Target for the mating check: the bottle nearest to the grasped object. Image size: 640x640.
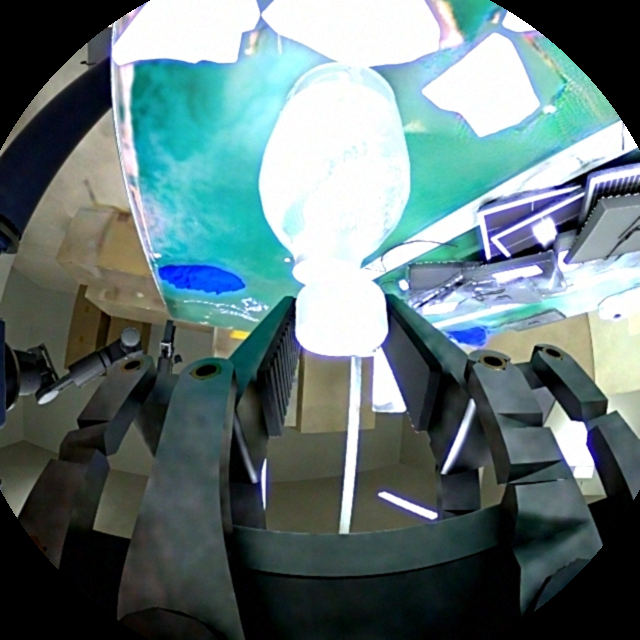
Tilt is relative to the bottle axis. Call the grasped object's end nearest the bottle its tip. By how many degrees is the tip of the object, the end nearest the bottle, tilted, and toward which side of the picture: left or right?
3° to the left
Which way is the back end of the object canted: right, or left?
It's canted right.
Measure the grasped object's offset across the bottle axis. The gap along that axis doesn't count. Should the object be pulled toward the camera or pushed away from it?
pushed
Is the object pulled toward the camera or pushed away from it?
pulled
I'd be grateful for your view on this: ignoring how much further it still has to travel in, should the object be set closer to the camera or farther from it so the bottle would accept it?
farther
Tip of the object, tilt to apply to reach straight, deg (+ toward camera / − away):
13°
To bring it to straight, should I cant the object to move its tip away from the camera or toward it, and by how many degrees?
Tip toward the camera, 13°
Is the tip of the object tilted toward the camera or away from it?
away
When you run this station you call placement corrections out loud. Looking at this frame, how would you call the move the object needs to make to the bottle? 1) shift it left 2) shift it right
1
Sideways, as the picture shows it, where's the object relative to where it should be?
Too far right
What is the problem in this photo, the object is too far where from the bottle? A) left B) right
B
